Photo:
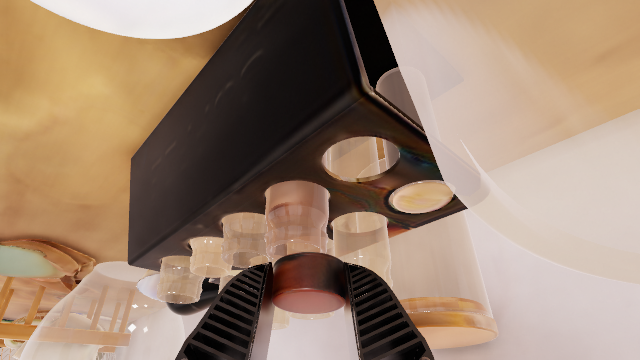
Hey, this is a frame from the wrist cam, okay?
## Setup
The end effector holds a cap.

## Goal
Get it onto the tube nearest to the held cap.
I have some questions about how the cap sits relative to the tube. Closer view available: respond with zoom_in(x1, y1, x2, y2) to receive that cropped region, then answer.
zoom_in(230, 170, 400, 340)
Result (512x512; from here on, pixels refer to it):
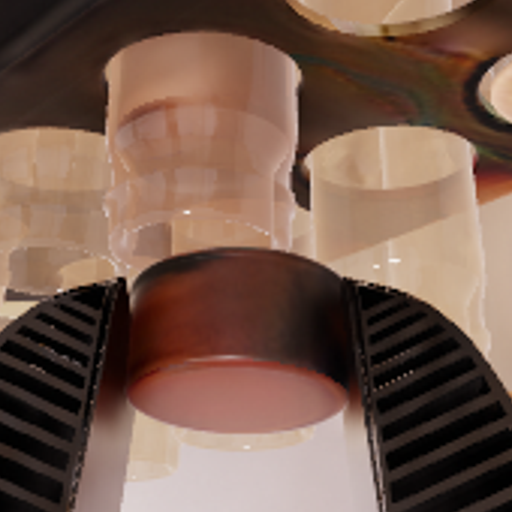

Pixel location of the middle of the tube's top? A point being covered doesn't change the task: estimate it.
[199, 251]

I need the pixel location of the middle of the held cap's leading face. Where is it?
[241, 294]

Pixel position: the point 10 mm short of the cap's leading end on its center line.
[238, 365]

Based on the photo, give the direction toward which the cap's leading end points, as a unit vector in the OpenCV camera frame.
[0.01, -0.79, 0.61]

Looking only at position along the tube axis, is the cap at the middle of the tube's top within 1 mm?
no

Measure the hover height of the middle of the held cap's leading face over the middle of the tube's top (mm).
5.7 mm

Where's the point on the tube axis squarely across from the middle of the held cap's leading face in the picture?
[198, 290]

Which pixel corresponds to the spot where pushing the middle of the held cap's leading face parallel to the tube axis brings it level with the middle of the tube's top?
[241, 256]

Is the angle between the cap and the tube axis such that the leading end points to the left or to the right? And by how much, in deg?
right, 1.7 degrees

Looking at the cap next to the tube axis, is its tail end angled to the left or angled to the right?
left

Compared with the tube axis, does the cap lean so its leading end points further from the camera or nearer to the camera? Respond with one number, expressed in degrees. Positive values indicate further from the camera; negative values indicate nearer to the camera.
+4.9

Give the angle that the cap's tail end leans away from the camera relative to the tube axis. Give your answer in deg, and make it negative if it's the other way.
-4.9

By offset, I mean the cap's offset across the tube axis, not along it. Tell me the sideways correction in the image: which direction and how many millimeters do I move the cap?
Left, 6.0 mm

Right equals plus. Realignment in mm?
-6.0 mm
